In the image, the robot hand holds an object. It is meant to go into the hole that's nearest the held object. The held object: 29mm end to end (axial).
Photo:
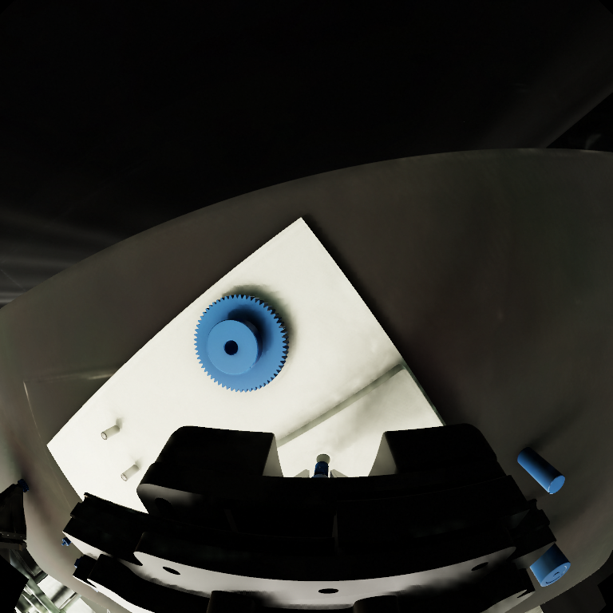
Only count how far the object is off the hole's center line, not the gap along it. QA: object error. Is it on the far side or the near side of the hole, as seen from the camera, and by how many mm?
Near side, 2.3 mm
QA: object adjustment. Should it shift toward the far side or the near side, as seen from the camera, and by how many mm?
Far side, 2.3 mm
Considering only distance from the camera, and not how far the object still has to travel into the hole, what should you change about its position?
Move it farther from the camera
